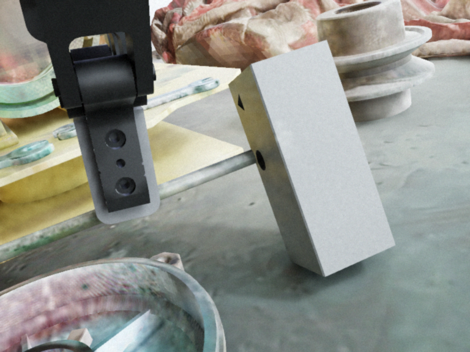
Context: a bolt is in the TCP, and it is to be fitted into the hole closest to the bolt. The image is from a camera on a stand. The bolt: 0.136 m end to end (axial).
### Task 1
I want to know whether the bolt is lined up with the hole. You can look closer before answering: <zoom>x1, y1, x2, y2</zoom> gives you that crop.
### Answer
<zoom>180, 100, 300, 220</zoom>
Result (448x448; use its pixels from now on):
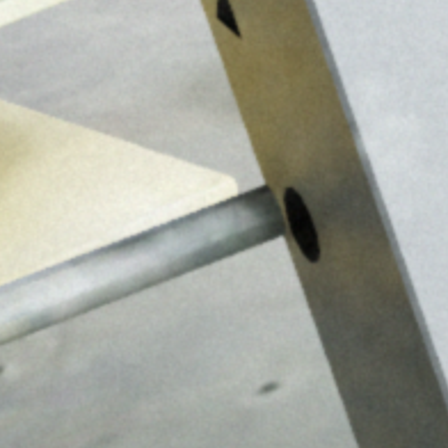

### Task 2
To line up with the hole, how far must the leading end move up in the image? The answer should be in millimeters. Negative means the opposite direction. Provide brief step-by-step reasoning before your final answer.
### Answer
Leading end at (273, 210), hole at (301, 225)
Gap along the axis ≈ 1.7 mm
Pushed straight in, it lands at (288, 204)
Its miss has a component of 23.8 px up in the image
Scale that way ≈ 9.66 px/mm
Offset = 23.8 / 9.66 = 2.5 mm
Answer: -2.5
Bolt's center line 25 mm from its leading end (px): (50, 296)
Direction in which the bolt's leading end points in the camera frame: [0.91, -0.36, 0.21]
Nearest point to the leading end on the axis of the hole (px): (286, 230)
